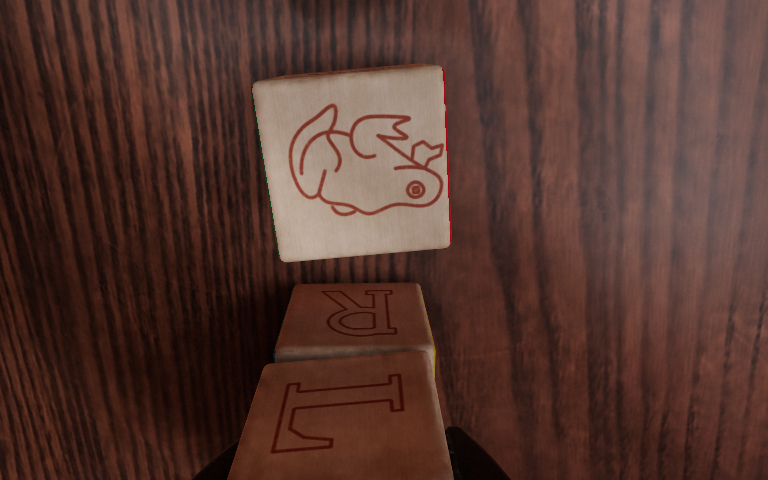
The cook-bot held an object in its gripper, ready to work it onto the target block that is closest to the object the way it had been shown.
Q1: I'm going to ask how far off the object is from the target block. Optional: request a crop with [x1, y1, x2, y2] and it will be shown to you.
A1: [250, 150, 580, 480]
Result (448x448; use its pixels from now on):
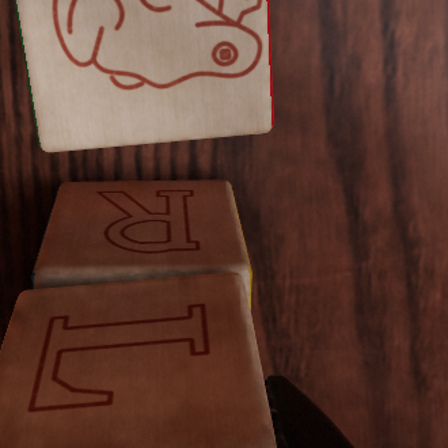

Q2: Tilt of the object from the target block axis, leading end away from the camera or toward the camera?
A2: Toward

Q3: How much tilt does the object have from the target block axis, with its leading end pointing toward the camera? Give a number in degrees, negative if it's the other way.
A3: 2

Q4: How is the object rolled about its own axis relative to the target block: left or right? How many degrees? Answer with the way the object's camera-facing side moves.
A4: Left, 5°

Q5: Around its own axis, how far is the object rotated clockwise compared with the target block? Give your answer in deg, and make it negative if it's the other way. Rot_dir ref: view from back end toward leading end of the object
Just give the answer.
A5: -5

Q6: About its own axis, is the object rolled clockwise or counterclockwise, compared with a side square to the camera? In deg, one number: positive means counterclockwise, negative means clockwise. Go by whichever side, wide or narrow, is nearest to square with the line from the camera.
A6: 8
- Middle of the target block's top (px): [143, 363]
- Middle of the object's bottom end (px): [142, 366]
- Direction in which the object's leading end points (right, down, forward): [-0.03, -0.36, 0.93]
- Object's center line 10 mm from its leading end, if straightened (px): [140, 420]
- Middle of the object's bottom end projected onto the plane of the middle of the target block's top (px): [142, 364]
